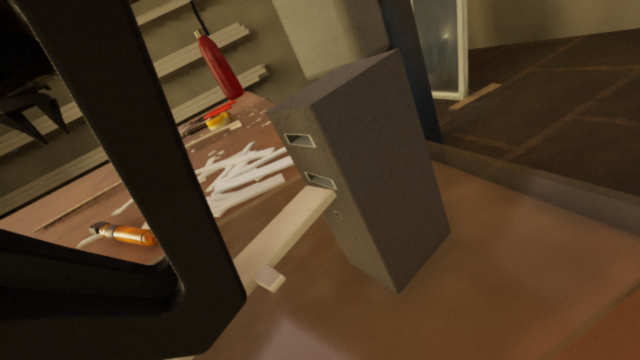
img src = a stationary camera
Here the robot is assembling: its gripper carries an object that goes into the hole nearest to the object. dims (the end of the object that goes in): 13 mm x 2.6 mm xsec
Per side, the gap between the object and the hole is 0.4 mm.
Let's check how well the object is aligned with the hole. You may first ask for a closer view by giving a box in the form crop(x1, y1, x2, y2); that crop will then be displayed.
crop(190, 150, 390, 350)
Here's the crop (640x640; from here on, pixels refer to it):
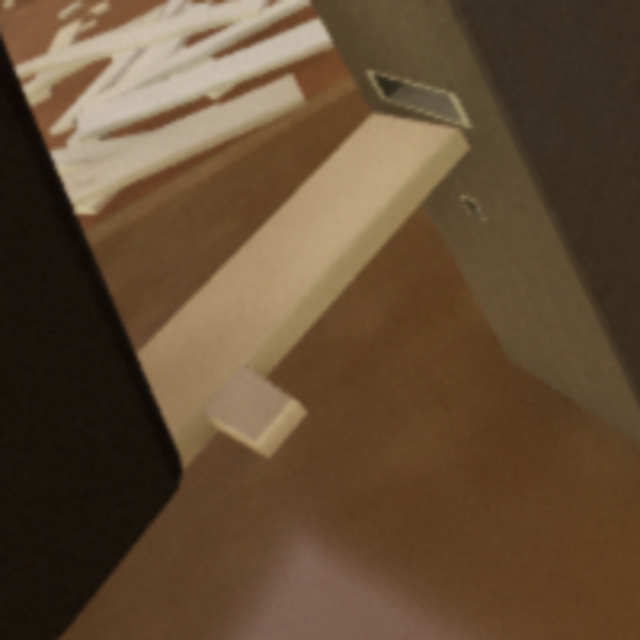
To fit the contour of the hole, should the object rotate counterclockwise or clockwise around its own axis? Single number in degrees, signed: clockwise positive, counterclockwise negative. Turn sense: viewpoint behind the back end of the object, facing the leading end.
0
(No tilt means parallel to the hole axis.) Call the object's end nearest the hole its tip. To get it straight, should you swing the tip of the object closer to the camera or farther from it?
closer
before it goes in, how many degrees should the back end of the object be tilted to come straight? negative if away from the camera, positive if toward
-3°
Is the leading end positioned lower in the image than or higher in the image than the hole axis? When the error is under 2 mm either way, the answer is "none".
lower
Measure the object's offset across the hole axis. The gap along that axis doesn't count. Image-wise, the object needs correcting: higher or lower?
Higher
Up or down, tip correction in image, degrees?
Down 7°
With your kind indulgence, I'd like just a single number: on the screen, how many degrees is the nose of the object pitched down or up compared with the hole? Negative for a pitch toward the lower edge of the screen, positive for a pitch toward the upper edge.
+7°
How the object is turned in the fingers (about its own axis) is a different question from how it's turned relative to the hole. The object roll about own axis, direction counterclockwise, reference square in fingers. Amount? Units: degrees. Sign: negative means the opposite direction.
+1
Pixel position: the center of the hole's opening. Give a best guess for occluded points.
x=415, y=96
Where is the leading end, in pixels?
x=419, y=127
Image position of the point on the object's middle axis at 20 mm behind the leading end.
x=276, y=282
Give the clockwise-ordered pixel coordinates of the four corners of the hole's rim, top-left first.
x=371, y=72, x=449, y=94, x=464, y=124, x=385, y=98
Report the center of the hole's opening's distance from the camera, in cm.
8.2 cm
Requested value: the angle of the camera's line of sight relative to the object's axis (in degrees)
67
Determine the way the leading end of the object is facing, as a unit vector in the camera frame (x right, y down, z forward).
[0.63, -0.66, 0.41]
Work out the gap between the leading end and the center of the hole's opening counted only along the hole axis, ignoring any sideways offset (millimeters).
1.2
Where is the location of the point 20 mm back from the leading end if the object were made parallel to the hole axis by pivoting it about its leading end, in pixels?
x=256, y=262
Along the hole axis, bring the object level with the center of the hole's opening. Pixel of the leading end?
x=428, y=120
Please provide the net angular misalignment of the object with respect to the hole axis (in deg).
8
